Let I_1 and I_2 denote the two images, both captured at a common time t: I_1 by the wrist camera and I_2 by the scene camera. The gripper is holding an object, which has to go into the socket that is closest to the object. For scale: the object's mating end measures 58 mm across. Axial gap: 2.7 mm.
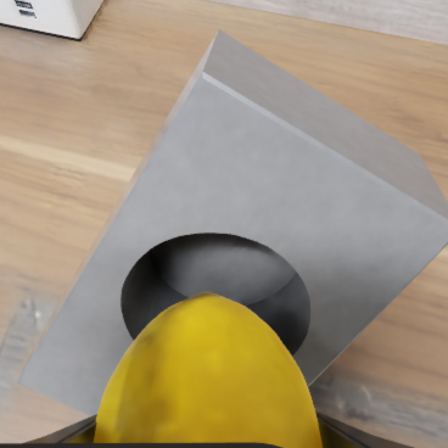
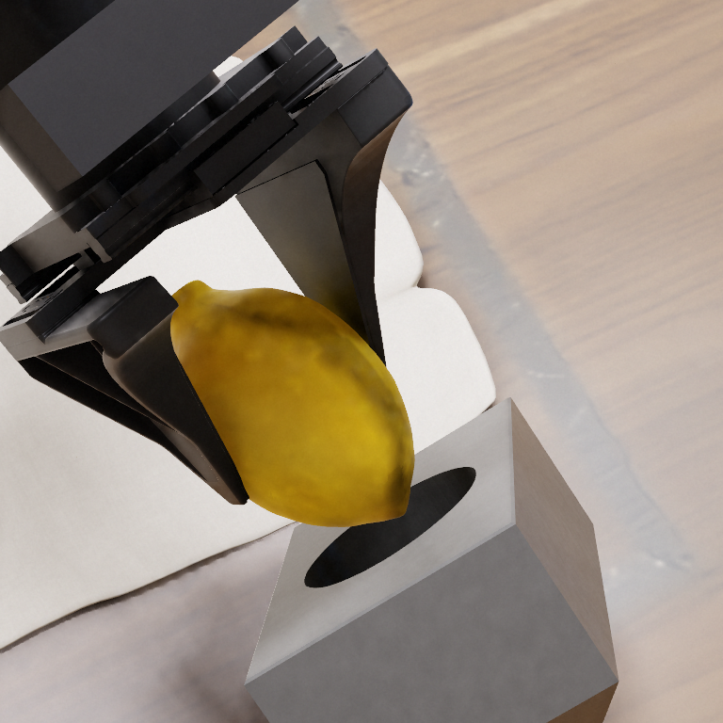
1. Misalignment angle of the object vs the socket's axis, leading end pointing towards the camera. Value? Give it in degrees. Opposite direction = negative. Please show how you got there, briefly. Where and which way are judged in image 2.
If it were straight, the object would be seen about 77° from end-on
It's seen about 97° from end-on
Its tail end leans 97 - 77 = 20° further from the camera, so its leading end points nearer to the camera
So: 20
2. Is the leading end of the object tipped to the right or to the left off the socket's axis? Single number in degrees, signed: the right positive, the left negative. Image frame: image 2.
12
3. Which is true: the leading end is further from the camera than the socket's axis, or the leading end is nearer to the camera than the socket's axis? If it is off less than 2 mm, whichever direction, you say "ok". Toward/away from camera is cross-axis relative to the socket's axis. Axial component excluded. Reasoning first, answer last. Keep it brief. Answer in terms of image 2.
Image 2: leading end at (404,514), socket at (389,526)
Image 1: leading end at (206,292), socket at (215,313)
Let g be the gap along the axis, d the offset away from image 2's camera, and s the offset to the right in image 2
s ≈ 5.5 mm
In image 2 it looks 0.5 mm out along the axis: 0.97 g + 0.23 d = 0.5
In image 1 it looks -5.7 mm out along the axis: 0.65 g + 0.74 d - 0.16 s = -5.7
Solving: g = 2.6 mm, d = -8.8 mm
So: nearer
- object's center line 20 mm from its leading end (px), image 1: (206,355)
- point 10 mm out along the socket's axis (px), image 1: (212,335)
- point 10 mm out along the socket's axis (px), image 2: (371,499)
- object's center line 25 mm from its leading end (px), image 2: (343,456)
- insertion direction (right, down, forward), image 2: [0.55, 0.82, 0.16]
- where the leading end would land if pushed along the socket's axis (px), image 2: (409,521)
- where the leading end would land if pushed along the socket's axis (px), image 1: (207,287)
